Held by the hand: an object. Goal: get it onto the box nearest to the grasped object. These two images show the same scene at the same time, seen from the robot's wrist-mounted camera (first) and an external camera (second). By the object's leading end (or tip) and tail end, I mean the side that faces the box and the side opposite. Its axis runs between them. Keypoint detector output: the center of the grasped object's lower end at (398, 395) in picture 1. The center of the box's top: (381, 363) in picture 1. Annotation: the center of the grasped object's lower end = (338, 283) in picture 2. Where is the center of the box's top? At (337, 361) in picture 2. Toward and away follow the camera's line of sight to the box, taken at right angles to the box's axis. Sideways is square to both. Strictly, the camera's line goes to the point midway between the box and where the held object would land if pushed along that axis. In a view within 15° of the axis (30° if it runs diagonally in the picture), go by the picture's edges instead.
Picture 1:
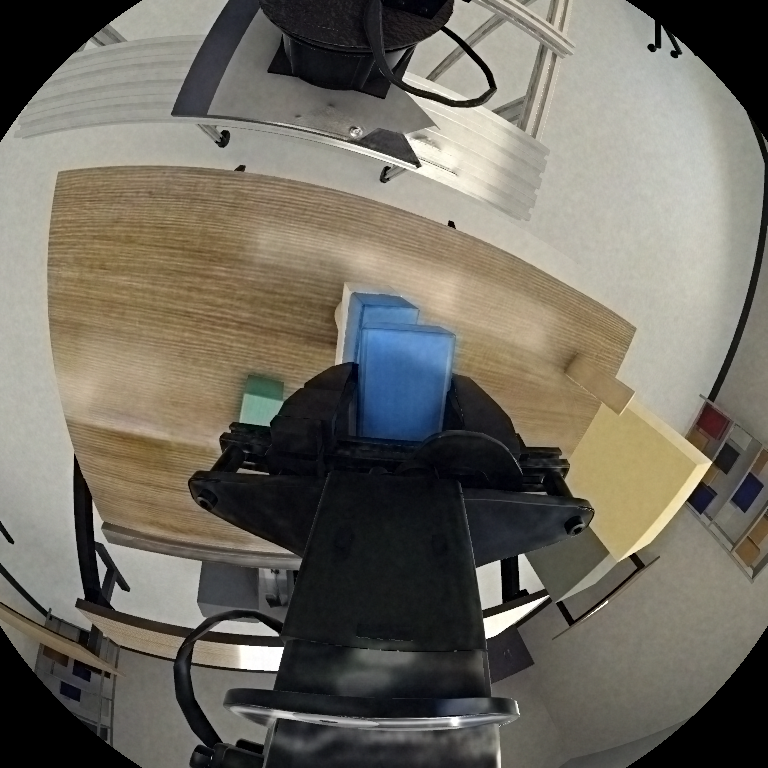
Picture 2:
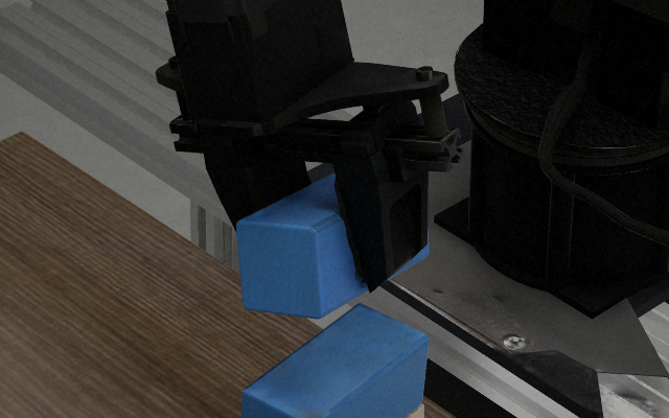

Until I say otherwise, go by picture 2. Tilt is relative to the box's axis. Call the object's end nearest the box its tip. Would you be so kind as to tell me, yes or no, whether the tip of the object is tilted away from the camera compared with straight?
No

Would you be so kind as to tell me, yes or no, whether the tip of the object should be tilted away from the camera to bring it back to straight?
Yes

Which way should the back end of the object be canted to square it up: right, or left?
It should be canted right.

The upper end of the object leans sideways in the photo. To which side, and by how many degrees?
Left, 7°

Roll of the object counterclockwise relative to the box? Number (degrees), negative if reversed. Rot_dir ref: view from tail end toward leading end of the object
5

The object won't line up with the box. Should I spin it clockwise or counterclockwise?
Spin it 5° clockwise.
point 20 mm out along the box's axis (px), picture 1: (391, 382)
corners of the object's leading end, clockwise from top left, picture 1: (366, 320), (441, 326), (425, 460), (360, 455)
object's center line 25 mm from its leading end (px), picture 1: (398, 418)
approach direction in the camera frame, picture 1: [-0.23, -0.47, 0.85]
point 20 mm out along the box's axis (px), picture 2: (338, 311)
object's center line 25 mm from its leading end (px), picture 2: (329, 207)
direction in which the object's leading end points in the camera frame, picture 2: [0.11, 0.95, 0.29]
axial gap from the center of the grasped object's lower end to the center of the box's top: 31 mm
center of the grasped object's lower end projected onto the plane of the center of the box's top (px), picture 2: (336, 361)
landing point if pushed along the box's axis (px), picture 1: (381, 364)
